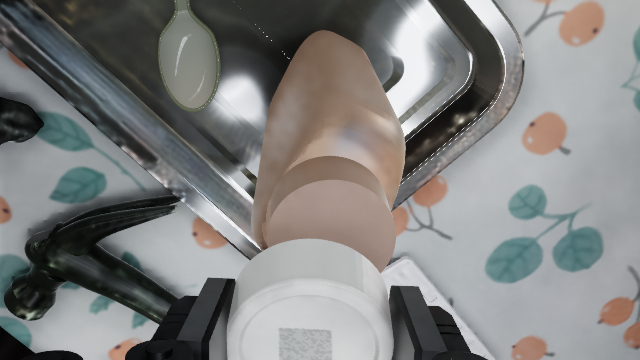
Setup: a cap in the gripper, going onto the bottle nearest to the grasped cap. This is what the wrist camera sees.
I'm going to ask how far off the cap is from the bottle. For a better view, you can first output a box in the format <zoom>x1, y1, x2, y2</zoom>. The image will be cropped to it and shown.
<zoom>180, 90, 450, 360</zoom>
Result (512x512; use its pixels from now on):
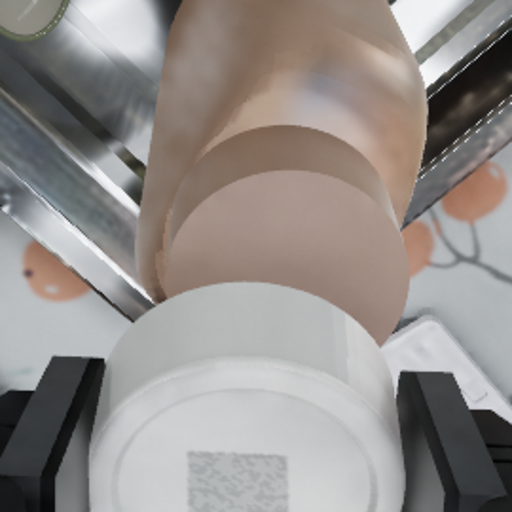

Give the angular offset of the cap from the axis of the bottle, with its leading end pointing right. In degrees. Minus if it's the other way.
2.3
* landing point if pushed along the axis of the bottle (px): (245, 342)
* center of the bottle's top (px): (287, 283)
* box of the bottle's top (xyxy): [165, 171, 409, 386]
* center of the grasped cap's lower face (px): (247, 405)
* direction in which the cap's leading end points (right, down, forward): [0.00, -0.45, 0.89]

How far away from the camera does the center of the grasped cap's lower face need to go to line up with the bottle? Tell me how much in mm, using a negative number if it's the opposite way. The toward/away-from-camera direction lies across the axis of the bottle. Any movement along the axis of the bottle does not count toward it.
-9.8

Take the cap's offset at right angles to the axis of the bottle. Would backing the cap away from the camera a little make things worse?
Yes

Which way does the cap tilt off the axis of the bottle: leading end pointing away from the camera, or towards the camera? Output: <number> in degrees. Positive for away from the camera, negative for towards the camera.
-3.5

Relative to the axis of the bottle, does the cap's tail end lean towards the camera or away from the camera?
away
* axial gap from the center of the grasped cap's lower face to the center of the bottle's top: 16.3 mm

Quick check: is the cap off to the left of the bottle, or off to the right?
It's off to the left.

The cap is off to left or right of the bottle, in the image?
Left
